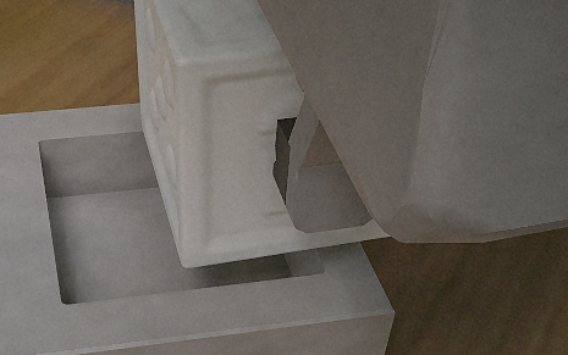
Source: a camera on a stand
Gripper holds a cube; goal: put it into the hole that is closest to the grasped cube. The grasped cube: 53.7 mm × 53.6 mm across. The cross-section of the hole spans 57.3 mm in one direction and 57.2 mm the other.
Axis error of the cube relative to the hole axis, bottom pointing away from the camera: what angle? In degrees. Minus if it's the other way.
1

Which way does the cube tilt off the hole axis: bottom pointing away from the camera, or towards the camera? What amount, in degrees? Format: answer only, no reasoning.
away, 1°

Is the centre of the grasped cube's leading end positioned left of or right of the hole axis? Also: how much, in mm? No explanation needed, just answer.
right, 22.7 mm

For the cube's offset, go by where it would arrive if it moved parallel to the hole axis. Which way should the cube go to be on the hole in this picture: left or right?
left

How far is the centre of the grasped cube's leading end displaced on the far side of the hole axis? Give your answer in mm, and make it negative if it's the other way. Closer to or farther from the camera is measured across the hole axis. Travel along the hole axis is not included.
9.7

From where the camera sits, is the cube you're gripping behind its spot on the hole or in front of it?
Behind

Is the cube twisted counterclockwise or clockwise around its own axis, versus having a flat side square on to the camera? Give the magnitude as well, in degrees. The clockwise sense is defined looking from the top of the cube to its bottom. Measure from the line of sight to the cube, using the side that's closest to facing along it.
counterclockwise, 17°

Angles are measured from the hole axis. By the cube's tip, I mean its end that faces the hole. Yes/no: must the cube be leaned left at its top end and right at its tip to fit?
no

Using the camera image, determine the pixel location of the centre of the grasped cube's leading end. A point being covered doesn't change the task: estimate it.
(270,176)

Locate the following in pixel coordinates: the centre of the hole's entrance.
(171,202)

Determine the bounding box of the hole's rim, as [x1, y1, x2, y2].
[37, 120, 326, 305]

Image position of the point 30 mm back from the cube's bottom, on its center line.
(275,71)

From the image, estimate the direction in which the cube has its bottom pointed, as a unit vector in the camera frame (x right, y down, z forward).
[0.02, 0.77, 0.64]

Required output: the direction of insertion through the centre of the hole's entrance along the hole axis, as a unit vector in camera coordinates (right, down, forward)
[-0.04, 0.77, 0.63]

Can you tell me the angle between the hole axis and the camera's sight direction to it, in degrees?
49°

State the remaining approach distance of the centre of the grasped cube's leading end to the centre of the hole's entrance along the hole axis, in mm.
2.4 mm

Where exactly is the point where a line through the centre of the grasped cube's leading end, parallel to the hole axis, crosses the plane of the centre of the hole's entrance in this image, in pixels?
(269,183)

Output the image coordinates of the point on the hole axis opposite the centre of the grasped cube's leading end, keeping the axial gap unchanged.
(172,194)

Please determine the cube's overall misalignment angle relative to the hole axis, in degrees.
3°
